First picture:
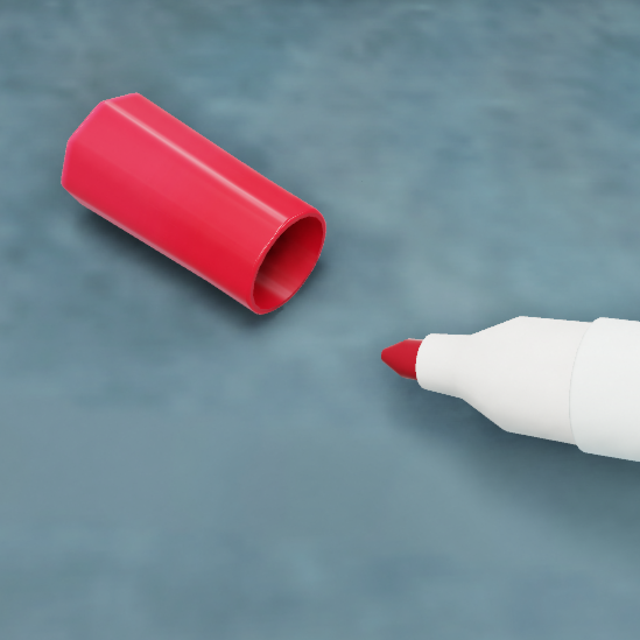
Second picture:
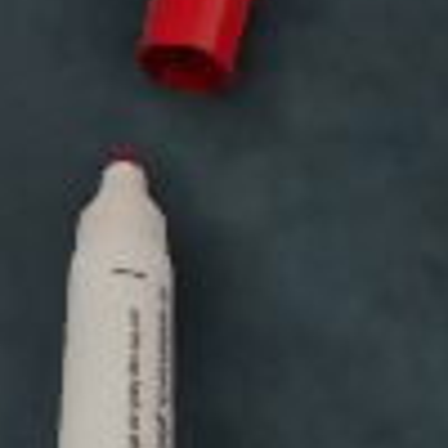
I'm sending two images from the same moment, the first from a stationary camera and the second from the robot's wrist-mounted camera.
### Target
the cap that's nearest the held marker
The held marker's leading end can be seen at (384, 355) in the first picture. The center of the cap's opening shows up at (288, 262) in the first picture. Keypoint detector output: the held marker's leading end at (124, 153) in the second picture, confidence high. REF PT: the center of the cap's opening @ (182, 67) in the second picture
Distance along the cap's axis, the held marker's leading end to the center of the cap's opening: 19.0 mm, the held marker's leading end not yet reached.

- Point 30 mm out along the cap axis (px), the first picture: (484, 387)
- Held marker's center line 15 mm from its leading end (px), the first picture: (500, 371)
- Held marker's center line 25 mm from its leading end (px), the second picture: (121, 264)
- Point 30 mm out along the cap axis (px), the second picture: (140, 228)
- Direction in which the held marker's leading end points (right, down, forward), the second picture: [0.01, -0.82, 0.58]
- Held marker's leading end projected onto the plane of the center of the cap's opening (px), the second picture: (151, 54)
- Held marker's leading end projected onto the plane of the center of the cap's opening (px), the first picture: (261, 275)
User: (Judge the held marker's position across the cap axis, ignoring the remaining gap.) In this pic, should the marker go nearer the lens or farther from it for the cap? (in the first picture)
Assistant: Farther
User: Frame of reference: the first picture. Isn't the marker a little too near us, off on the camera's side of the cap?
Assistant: Yes
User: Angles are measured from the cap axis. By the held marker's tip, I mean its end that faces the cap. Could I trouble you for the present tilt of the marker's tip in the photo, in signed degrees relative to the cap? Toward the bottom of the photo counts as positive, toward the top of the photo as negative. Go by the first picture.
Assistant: +21°
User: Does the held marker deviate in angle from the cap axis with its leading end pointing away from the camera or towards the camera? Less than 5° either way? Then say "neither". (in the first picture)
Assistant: Away
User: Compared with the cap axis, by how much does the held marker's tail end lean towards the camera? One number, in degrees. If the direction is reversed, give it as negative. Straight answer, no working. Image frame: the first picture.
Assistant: 13
